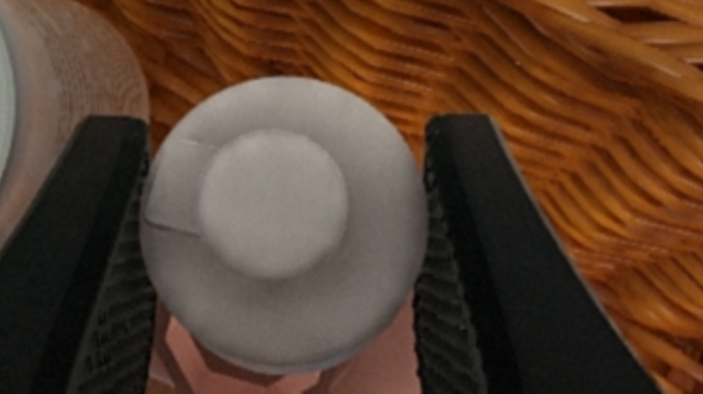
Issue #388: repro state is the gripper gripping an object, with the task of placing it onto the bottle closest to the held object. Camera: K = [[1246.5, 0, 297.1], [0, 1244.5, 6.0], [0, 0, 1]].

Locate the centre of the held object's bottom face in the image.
(287, 240)

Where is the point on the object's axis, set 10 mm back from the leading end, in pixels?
(284, 222)

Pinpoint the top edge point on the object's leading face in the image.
(288, 114)

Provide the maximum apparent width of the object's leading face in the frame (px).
262

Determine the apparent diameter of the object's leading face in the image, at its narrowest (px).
259

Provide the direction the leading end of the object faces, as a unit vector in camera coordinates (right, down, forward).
[0.02, 0.34, 0.94]

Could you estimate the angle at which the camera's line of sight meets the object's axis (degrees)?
9.5

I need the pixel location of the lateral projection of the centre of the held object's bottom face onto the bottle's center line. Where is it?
(246, 340)

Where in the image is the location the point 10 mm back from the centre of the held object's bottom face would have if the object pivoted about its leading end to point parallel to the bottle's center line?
(283, 251)

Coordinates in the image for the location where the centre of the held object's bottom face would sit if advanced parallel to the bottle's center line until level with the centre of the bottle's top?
(289, 235)

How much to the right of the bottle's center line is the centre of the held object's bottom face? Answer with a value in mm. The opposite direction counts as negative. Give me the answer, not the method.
+3.9

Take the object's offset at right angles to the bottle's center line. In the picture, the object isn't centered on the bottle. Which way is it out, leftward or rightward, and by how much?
Rightward, 3.9 mm

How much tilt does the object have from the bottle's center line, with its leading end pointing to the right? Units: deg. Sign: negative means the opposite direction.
-0.3

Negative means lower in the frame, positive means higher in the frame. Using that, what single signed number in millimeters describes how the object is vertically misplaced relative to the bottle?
+9.5 mm

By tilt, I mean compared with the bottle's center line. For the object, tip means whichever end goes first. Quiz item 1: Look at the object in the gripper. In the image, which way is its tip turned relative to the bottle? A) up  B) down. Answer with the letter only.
B

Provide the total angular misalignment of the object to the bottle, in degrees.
14.6
